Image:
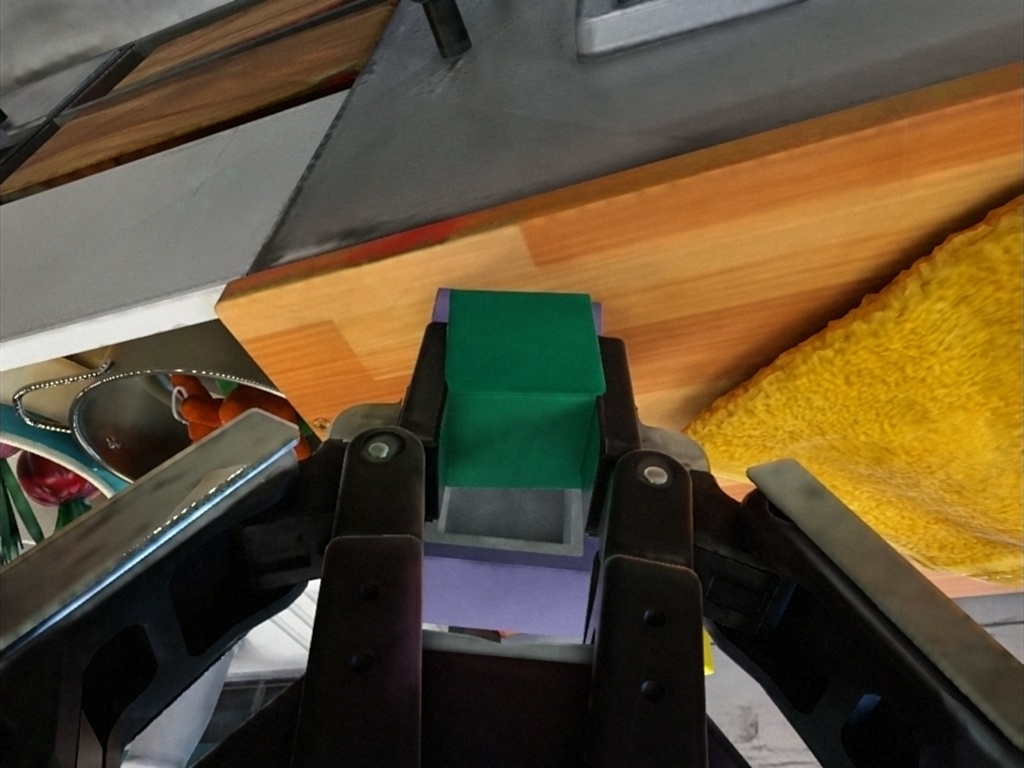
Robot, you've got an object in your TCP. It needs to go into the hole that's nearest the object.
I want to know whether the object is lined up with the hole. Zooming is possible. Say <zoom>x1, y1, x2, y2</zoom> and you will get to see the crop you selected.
<zoom>380, 350, 690, 660</zoom>
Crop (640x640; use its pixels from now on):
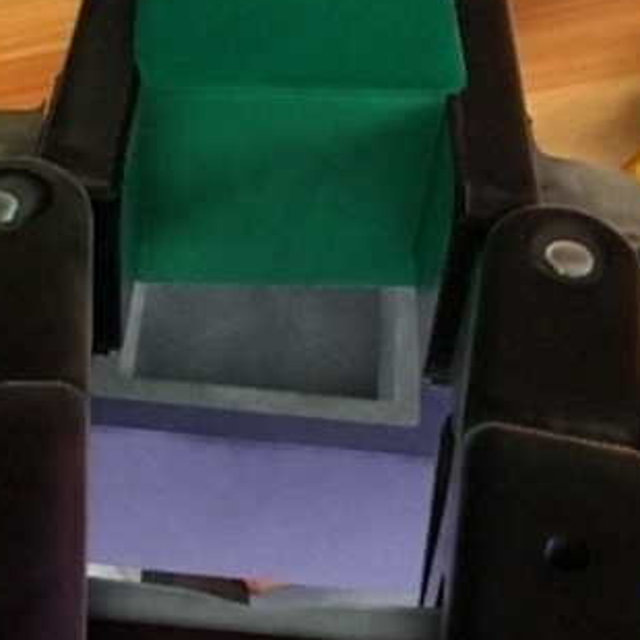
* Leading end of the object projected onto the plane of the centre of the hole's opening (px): (267, 262)

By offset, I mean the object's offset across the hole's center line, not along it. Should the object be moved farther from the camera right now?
No

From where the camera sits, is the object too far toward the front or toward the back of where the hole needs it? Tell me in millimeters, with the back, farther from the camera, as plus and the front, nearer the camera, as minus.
+2 mm

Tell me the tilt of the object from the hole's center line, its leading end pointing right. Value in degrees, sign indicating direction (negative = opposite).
0
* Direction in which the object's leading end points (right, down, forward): [-0.06, 0.70, 0.72]

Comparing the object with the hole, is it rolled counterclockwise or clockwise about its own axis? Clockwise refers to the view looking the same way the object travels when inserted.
Counterclockwise

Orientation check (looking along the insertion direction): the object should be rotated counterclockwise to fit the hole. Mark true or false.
False
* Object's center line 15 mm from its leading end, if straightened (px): (285, 81)
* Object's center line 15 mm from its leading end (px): (285, 79)
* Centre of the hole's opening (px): (266, 274)
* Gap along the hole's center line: 16 mm
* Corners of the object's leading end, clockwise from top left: (144, 75), (399, 81), (424, 290), (133, 286)
